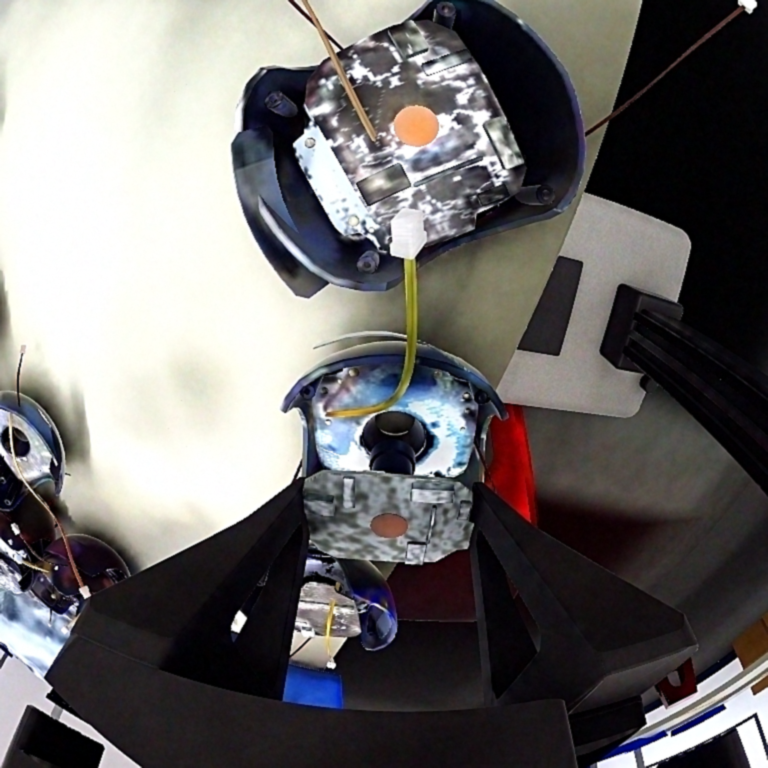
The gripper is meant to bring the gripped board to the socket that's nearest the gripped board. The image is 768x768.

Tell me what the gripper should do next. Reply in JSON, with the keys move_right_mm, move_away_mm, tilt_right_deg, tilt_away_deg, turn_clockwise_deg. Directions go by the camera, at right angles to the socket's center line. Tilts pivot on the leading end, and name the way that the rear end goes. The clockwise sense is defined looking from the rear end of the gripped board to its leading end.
{"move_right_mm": 0.0, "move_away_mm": -3.5, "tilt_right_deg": 0, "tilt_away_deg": -1, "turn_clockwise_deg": 0}
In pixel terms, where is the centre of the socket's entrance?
(393, 438)
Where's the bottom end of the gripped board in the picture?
(392, 456)
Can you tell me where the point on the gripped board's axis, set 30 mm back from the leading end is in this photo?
(389, 517)
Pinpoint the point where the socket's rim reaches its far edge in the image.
(392, 463)
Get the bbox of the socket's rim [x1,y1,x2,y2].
[361, 411, 426, 463]
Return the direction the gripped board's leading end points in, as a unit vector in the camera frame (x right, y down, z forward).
[0.05, -0.46, 0.88]
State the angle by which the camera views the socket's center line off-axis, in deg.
35.0°
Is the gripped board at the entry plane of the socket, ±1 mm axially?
no
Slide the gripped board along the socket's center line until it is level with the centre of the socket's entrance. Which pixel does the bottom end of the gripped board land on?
(393, 446)
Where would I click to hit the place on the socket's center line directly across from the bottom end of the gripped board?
(393, 448)
